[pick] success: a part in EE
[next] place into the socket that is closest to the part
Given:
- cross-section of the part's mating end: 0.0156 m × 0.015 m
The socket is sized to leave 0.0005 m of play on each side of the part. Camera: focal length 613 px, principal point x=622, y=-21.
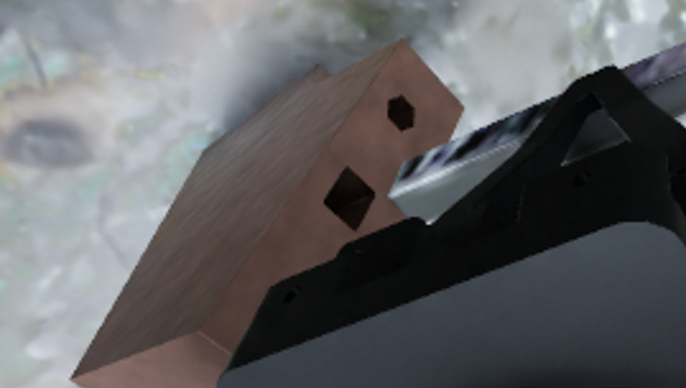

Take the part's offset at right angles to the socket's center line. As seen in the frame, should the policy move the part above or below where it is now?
Above
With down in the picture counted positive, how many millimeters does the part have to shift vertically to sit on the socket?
-6.2 mm
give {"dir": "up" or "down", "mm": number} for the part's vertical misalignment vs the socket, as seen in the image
{"dir": "down", "mm": 6.2}
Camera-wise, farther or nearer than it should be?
Nearer
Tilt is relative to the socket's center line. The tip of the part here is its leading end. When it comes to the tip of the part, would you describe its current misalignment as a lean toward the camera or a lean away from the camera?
Toward
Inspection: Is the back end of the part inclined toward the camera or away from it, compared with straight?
The back end is inclined 8° away from the camera.
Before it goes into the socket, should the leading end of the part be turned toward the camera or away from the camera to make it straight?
away
